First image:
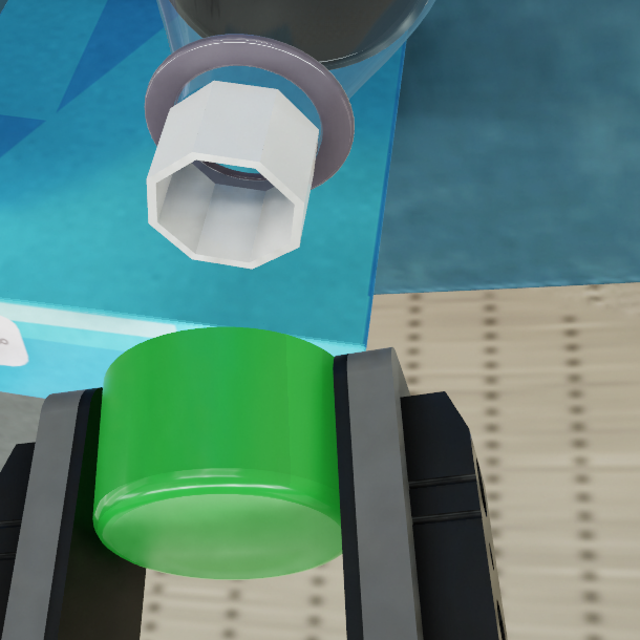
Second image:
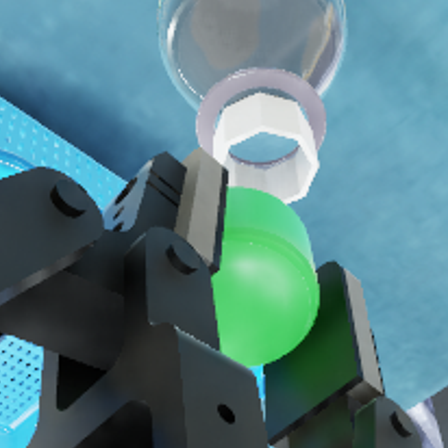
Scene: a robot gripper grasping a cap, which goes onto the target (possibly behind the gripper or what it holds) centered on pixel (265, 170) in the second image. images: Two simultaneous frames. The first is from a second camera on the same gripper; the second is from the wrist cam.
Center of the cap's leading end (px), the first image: (226, 391)
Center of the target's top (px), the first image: (223, 213)
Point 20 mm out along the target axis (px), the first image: (196, 317)
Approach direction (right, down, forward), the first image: [0.22, -0.75, 0.63]
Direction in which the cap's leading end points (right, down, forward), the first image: [0.03, -0.82, 0.57]
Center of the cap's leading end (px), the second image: (234, 255)
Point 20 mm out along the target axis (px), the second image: (270, 222)
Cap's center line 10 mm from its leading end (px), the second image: (235, 280)
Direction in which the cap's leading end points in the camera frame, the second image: [-0.08, -0.51, 0.86]
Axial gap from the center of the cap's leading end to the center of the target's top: 35 mm
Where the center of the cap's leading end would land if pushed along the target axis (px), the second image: (231, 159)
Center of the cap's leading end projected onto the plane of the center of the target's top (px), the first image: (271, 193)
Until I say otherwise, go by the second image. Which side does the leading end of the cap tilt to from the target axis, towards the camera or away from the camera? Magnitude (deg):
12 degrees away
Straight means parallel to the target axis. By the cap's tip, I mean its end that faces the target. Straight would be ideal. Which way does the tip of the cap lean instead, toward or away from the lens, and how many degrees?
Away from the lens, 12°
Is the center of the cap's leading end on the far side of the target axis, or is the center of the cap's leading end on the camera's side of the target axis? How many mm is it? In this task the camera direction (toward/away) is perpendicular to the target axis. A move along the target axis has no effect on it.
4 mm to the camera's side
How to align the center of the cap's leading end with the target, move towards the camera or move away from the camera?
Away
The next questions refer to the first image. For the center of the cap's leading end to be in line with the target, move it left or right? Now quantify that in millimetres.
6 mm left
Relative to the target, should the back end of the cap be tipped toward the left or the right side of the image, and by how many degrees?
Toward the left side, 11 degrees
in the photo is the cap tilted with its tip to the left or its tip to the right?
left
